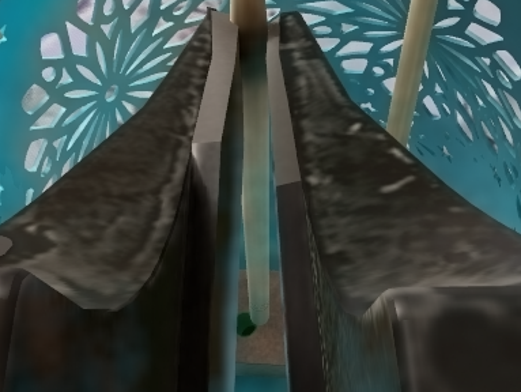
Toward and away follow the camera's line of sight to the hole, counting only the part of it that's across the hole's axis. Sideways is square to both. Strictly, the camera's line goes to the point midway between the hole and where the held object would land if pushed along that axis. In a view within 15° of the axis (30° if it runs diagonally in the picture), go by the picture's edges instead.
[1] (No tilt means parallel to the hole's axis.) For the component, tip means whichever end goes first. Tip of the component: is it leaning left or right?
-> Left.

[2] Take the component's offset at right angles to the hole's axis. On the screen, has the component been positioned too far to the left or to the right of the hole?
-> It has been positioned too far to the right.

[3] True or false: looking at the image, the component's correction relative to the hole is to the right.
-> False

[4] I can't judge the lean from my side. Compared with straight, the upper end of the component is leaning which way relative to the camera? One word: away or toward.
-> toward

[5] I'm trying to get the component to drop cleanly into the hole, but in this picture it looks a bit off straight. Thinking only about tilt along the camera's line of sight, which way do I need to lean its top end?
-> Away from the camera

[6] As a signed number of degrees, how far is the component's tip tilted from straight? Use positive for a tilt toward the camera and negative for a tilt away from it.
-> -5.3°
